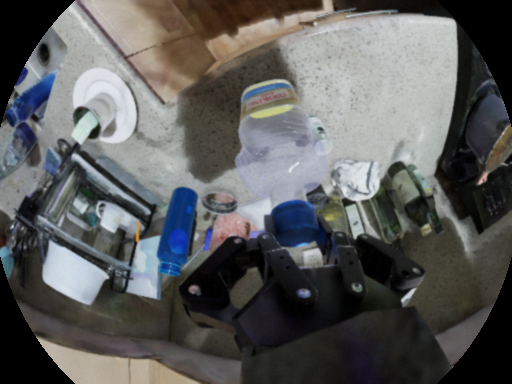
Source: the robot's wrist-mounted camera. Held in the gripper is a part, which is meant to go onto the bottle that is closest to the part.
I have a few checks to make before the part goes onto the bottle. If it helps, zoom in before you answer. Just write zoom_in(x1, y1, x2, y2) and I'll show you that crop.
zoom_in(240, 170, 340, 270)
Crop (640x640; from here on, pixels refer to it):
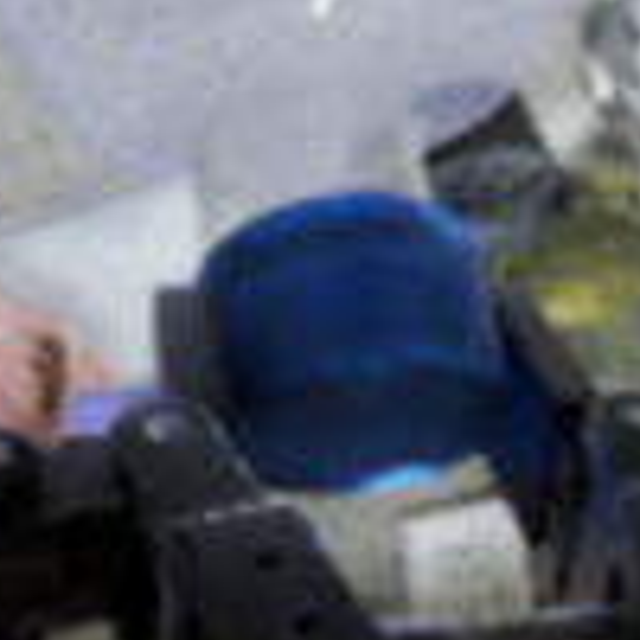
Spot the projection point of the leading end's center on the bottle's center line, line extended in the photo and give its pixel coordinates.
[322, 287]
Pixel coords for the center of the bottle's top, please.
[317, 244]
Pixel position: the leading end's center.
[335, 273]
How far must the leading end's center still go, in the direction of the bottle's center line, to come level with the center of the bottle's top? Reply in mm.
8 mm
